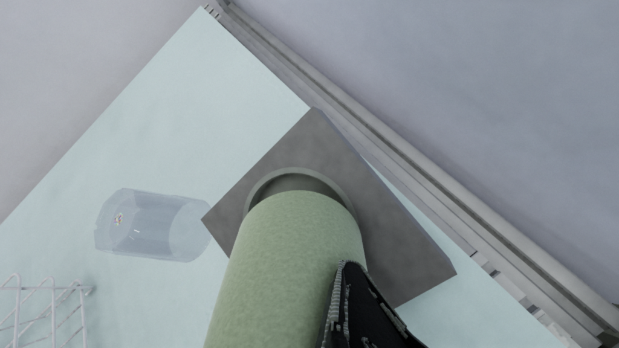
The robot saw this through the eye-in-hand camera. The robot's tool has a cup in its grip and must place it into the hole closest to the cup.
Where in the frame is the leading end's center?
[299, 248]
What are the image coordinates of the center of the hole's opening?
[296, 229]
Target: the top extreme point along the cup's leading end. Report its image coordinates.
[298, 189]
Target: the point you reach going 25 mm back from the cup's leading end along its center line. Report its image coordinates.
[297, 274]
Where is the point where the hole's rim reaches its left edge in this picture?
[247, 223]
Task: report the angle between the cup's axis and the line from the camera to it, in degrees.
34
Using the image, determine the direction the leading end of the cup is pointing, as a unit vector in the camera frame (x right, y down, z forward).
[0.00, -0.28, 0.96]
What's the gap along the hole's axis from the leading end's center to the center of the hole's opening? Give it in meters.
0.0163 m
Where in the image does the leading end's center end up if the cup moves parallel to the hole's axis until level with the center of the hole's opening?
[307, 239]
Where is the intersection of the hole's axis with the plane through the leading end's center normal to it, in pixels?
[287, 237]
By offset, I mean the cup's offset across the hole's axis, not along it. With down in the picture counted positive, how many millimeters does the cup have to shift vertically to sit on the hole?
-6.4 mm
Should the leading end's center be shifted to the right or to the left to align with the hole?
left
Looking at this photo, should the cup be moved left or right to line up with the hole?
It should be moved left.
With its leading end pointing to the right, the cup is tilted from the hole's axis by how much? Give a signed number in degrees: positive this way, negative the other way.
-18
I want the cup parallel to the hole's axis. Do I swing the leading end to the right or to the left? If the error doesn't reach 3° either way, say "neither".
right
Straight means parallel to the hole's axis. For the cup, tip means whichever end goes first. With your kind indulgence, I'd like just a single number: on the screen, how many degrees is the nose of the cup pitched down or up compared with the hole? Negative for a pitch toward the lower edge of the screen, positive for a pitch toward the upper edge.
+9°
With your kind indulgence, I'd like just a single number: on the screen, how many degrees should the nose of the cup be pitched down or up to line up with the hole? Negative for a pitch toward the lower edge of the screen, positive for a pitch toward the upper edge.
-9°
